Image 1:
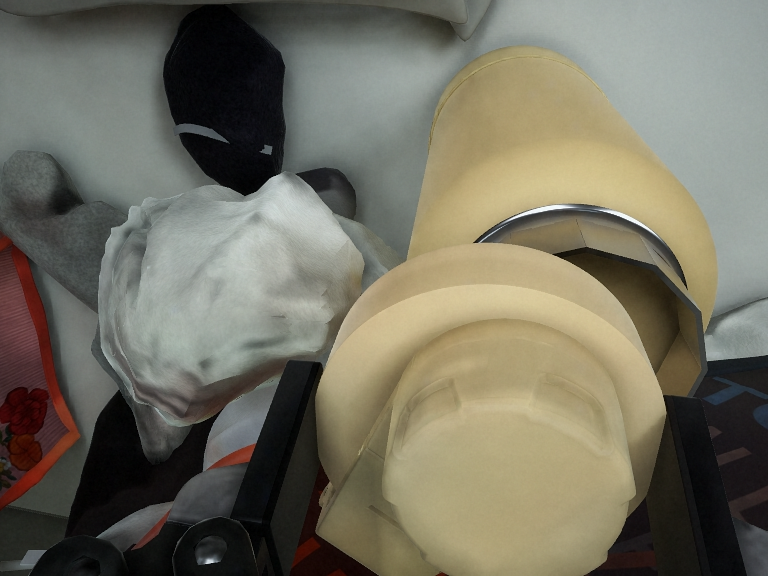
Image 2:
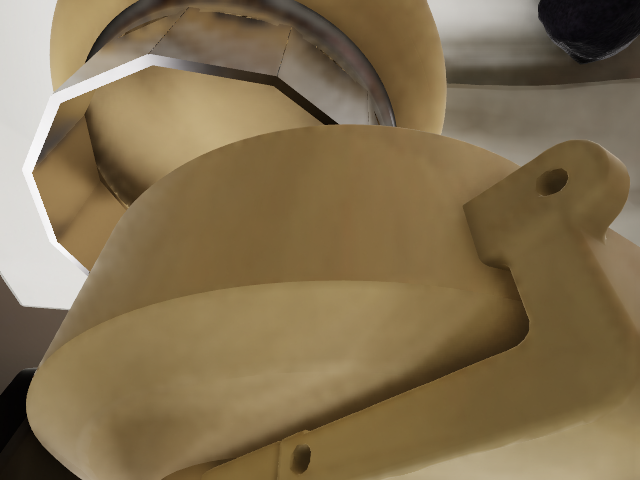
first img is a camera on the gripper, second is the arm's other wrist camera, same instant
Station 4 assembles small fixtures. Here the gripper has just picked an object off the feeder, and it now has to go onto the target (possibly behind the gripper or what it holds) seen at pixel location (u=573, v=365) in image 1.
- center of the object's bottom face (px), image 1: [483, 384]
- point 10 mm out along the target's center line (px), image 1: [579, 388]
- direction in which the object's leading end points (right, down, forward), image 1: [0.14, -0.45, 0.89]
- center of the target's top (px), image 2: [214, 235]
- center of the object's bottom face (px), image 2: [342, 330]
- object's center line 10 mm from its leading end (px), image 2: [341, 393]
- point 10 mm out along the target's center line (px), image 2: [200, 278]
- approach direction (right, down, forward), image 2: [0.06, -0.69, 0.72]
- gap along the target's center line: 17.0 mm
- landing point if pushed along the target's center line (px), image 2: [344, 250]
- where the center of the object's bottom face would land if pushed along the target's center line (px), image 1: [482, 344]

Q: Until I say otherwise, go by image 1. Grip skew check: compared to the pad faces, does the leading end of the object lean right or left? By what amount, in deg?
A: 1.4° left

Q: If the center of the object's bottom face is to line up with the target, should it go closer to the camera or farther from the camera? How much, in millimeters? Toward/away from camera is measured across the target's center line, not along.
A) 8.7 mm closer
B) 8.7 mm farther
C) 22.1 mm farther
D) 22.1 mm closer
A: B

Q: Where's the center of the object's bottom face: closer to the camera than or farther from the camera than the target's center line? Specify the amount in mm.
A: 8.7 mm closer

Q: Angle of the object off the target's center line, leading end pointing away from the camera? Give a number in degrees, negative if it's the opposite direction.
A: 0.4

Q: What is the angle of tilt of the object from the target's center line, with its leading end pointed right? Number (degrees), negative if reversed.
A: 0.8

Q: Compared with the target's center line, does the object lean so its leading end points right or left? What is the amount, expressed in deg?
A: 0.8° right

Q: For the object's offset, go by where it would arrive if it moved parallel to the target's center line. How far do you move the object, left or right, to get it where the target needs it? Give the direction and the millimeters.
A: 21.3 mm right

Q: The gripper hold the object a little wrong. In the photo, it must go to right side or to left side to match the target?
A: Right side
